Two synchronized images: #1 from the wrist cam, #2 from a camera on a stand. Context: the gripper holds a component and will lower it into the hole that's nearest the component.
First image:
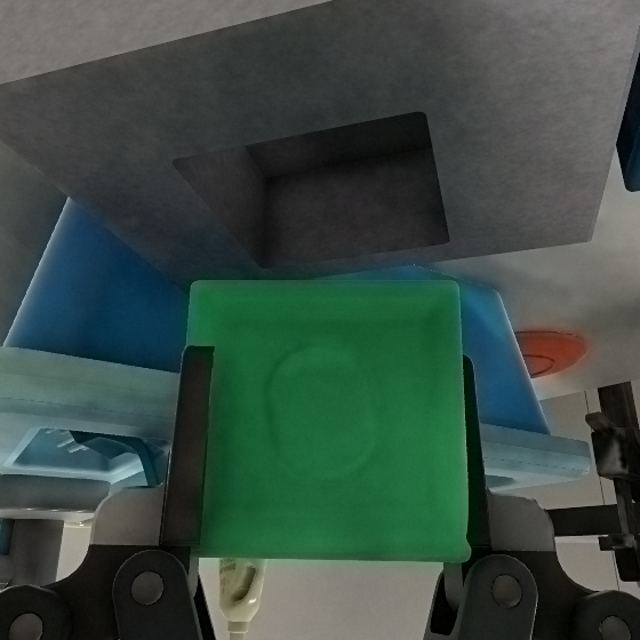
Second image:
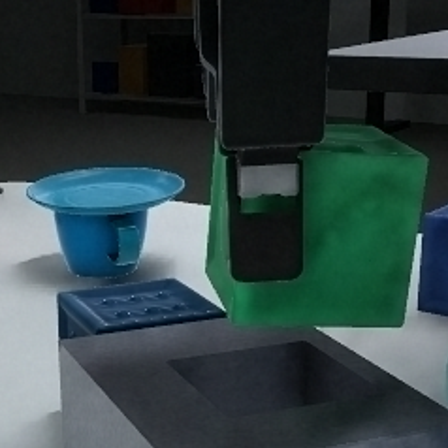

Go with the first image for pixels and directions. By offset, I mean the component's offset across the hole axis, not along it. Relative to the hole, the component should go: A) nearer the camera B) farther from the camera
A
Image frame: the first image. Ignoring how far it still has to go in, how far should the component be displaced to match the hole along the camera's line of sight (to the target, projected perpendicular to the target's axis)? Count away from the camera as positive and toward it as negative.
-8.8 mm
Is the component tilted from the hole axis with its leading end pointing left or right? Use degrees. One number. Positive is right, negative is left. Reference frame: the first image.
1
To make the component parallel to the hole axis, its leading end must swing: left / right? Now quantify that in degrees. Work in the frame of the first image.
left, 1°
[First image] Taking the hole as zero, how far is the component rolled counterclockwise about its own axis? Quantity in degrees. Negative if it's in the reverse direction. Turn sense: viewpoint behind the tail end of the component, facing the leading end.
-14
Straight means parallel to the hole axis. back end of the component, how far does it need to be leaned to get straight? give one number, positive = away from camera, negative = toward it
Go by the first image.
-4°
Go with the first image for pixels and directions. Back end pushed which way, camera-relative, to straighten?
Toward the camera.
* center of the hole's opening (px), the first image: (326, 206)
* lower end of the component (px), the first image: (328, 318)
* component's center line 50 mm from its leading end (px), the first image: (324, 534)
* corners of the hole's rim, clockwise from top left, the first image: (168, 160), (425, 109), (450, 243), (261, 269)
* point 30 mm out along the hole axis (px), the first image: (327, 320)
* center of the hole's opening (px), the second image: (270, 376)
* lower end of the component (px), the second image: (298, 300)
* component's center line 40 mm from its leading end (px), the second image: (311, 179)
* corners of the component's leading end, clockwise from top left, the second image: (204, 274), (355, 277), (405, 329), (232, 327)
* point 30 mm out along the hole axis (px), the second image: (271, 289)
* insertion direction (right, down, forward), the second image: [0.03, 0.94, 0.33]
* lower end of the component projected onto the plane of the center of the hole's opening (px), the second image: (296, 374)
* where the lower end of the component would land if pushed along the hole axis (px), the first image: (327, 225)
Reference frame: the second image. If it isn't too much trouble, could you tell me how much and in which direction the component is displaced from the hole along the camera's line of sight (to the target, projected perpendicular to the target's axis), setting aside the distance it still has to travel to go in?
1.9 mm away from the camera
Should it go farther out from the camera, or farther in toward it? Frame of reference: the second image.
Farther in toward the camera, 1.9 mm.
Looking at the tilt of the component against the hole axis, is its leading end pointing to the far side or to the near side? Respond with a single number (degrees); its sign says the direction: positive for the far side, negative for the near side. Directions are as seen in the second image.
0
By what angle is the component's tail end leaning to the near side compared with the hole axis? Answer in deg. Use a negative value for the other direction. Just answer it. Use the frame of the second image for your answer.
0
